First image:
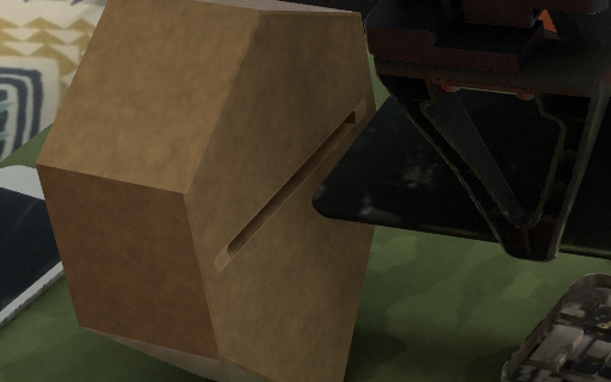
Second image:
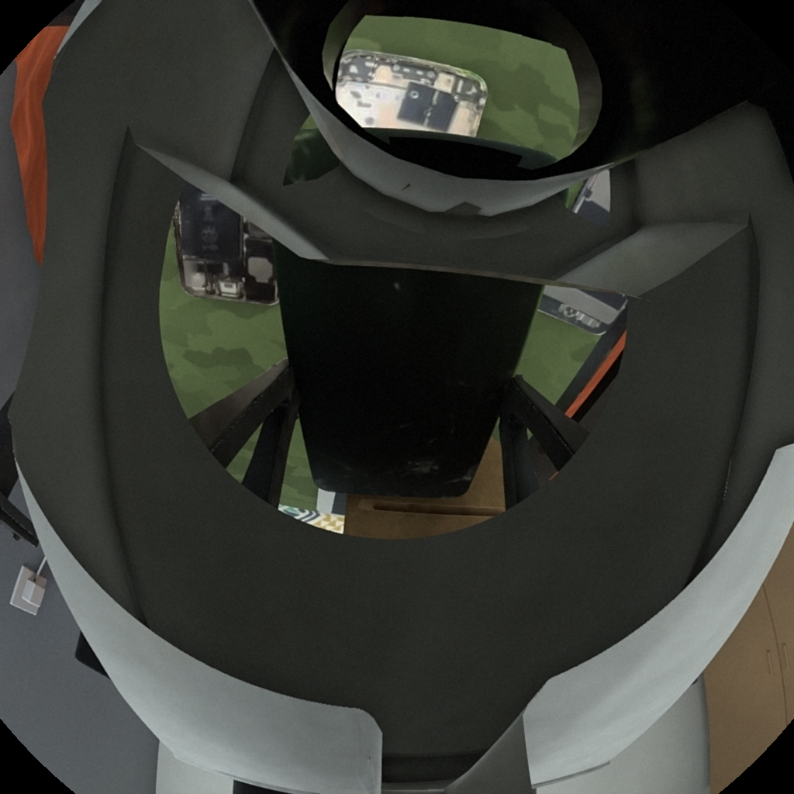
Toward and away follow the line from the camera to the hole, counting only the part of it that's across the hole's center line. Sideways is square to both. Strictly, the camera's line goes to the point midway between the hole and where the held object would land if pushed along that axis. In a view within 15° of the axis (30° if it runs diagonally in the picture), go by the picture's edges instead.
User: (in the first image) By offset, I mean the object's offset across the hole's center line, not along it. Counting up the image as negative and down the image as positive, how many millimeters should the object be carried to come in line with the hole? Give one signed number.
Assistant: +14.2 mm
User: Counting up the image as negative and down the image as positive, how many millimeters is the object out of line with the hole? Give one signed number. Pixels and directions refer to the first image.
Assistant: -14.2 mm
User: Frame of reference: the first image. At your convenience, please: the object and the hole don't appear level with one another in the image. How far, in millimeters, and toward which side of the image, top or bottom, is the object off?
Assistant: Toward the top, 14.2 mm
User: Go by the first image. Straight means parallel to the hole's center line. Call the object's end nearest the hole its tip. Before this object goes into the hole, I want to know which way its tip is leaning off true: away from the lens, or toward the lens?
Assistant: Toward the lens
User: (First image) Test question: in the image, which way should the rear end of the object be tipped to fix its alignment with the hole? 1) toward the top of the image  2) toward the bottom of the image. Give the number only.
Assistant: 2
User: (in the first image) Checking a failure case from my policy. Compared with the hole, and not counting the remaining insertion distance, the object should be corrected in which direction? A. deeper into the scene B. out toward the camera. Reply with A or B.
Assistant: B
